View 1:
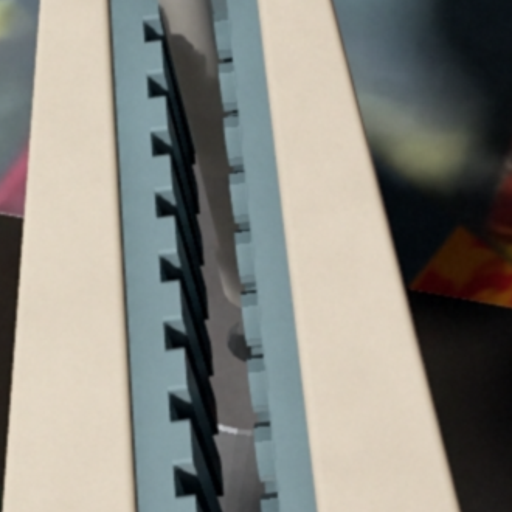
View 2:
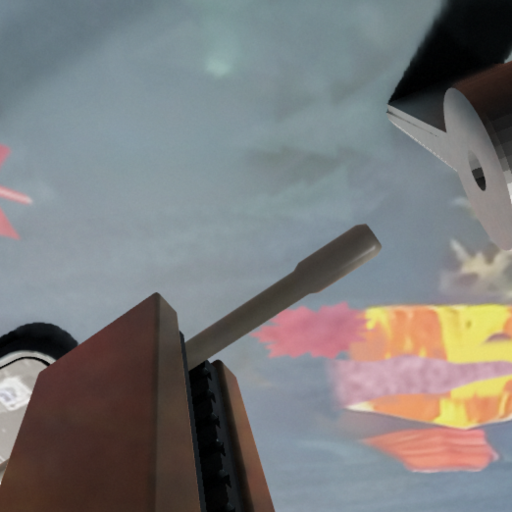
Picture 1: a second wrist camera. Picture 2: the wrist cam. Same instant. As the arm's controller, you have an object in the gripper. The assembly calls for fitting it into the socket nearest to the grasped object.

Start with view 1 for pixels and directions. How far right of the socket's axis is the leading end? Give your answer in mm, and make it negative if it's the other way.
-1.0

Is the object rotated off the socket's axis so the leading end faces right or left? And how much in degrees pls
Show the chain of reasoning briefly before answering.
Leading end at x=249, y=290
30 mm back along its center line: x=210, y=113
If it were straight, that would be at x=283, y=58
The difference has a component of 63.5 px left
At about 13.68 px/mm, that's 63.5 / 13.68 = 4.6 mm
Its rear end leans asin(4.6 / 30) = 9° that way, so its leading end points right
So: right, 9 deg

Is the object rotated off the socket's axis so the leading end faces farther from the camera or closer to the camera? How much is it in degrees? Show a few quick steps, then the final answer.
Leading end at x=249, y=290
30 mm back along its center line: x=210, y=113
If it were straight, that would be at x=283, y=58
The difference has a component of 57.5 px closer to the camera
At about 10.06 px/mm, that's 57.5 / 10.06 = 5.7 mm
Its rear end leans asin(5.7 / 30) = 11° that way, so its leading end points farther from the camera
So: farther, 11 deg

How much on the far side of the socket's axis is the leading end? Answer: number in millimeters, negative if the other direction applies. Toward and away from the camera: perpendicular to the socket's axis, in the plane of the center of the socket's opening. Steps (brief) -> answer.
View 1: leading end at x=249, y=290, socket at x=252, y=340
View 2: leading end at x=373, y=235, socket at x=476, y=170
Let g be the gap along the axis, d the offset away from view 1's camera, and s the offset to the right in view 1
s ≈ -1.0 mm
In view 1 it looks 4.3 mm out along the axis: 0.55 g + 0.84 d + 0.01 s = 4.3
In view 2 it looks 12.2 mm out along the axis: 0.98 g + 0.16 d - 0.15 s = 12.2
Solving: g = 12.8 mm, d = -3.3 mm
So: -3.3
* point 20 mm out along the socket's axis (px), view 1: x=272, y=214
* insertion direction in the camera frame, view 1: [-0.11, 0.66, 0.74]
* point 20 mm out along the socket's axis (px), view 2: x=307, y=232
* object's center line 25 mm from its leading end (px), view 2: x=202, y=346
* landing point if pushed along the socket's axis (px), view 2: x=489, y=194
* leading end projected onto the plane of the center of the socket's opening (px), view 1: x=237, y=368

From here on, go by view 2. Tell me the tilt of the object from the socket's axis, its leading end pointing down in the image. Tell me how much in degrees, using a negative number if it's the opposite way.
-14

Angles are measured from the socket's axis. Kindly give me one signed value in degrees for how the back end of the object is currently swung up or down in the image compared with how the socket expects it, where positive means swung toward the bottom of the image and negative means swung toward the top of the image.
+14°
